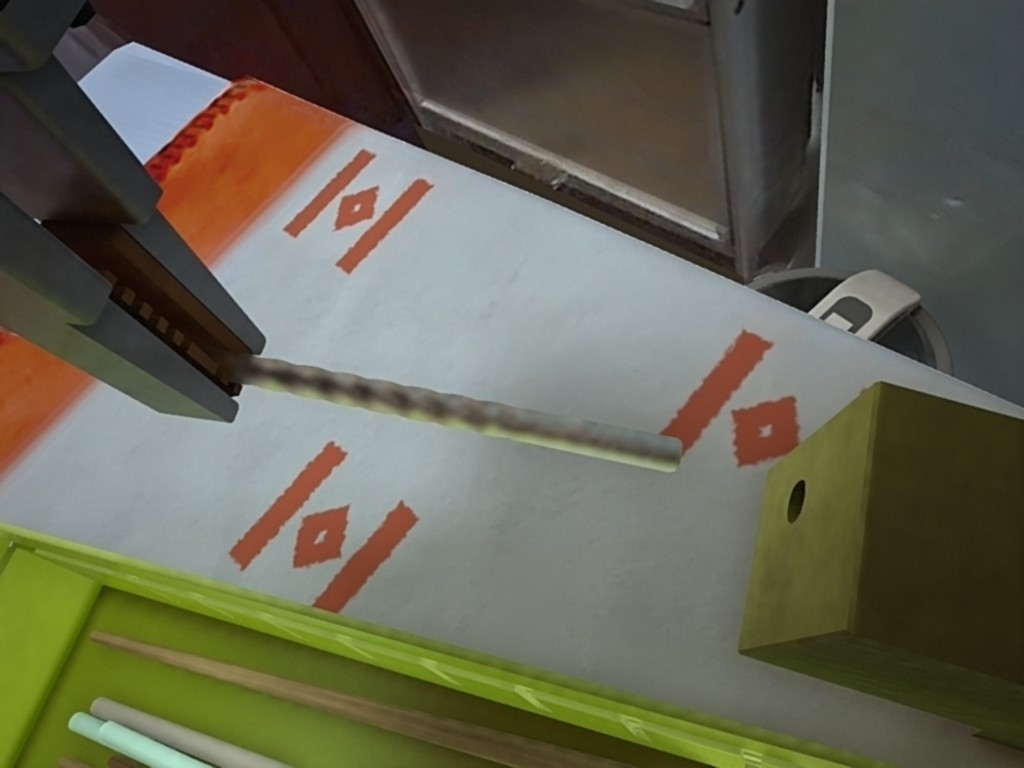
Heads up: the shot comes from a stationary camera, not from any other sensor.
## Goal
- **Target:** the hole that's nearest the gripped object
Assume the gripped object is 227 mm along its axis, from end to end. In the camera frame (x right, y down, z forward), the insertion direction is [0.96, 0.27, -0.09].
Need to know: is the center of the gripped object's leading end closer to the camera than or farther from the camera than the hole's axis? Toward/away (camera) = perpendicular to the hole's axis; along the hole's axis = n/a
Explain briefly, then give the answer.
Leading end at (679, 456), hole at (796, 501)
Gap along the axis ≈ 20.3 mm
Pushed straight in, it lands at (801, 491)
Its miss has a component of 3.0 px closer to the camera
Scale that way ≈ 1.97 px/mm
Offset = 3.0 / 1.97 = 1.5 mm
Answer: Closer

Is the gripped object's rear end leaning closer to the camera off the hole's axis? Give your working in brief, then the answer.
Leading end at (679, 456)
50 mm back along its center line: (390, 397)
If it were straight, that would be at (393, 374)
The difference has a component of 2.7 px farther from the camera
At about 1.39 px/mm, that's 2.7 / 1.39 = 1.9 mm
Its rear end leans asin(1.9 / 50) = 2° that way, so its leading end points closer to the camera
Answer: No

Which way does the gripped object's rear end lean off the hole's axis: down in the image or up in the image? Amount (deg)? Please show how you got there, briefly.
Leading end at (679, 456)
50 mm back along its center line: (390, 397)
If it were straight, that would be at (393, 374)
The difference has a component of 23.2 px down in the image
At about 5.83 px/mm, that's 23.2 / 5.83 = 4.0 mm
Its rear end leans asin(4.0 / 50) = 5° that way, so its leading end points up in the image
Answer: 5° down

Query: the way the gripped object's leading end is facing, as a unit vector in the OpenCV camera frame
[0.97, 0.19, -0.12]

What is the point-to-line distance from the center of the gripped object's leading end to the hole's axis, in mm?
2.3
